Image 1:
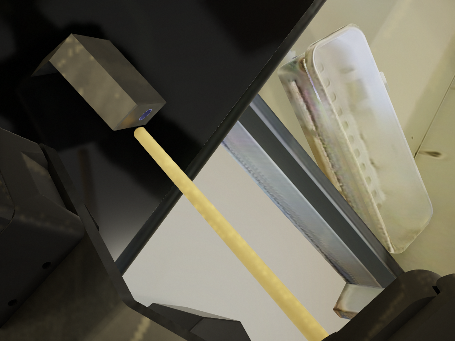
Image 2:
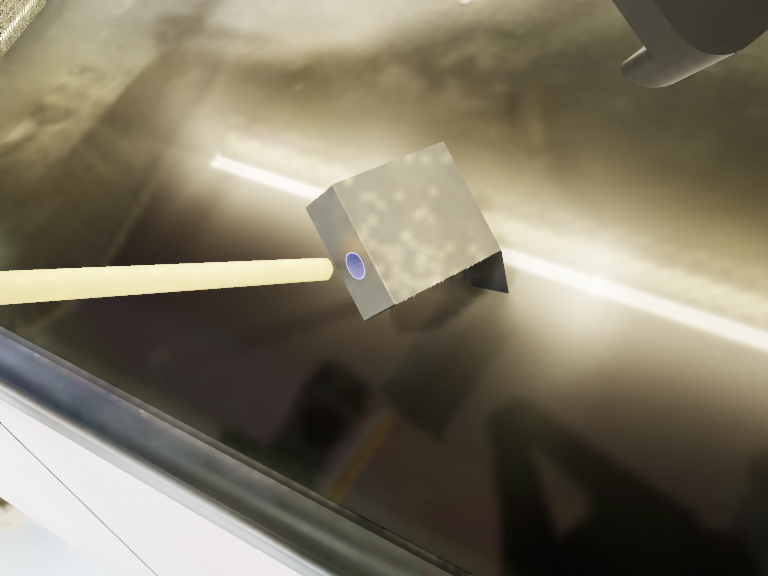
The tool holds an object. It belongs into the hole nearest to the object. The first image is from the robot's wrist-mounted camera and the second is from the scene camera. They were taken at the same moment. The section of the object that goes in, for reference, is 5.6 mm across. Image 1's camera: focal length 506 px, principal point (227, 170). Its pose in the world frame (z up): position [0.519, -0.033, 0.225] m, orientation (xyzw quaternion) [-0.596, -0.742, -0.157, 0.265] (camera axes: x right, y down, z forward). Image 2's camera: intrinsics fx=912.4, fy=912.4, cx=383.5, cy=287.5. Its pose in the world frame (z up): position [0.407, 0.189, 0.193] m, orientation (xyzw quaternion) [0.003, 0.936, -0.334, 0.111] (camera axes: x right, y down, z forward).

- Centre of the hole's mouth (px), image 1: (145, 114)
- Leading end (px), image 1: (137, 130)
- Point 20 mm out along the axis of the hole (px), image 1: (177, 149)
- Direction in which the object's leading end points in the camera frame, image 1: [-0.64, -0.69, 0.34]
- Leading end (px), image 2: (329, 268)
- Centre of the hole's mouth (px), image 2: (355, 265)
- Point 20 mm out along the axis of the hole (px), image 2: (289, 296)
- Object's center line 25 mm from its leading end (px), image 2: (237, 274)
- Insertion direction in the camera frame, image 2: [0.73, -0.36, 0.59]
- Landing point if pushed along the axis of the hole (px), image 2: (337, 264)
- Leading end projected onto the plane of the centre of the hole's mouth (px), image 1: (133, 125)
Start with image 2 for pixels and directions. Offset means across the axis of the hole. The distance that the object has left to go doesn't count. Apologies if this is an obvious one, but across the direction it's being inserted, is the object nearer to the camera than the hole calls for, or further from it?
further
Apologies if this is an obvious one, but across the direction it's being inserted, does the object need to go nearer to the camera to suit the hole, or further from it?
nearer
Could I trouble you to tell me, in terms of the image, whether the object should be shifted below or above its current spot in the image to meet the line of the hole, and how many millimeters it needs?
Below, 2 mm
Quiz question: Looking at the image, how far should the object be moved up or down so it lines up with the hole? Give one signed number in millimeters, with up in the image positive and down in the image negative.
-2 mm
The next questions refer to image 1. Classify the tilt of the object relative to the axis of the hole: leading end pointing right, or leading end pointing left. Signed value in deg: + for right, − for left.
1.1
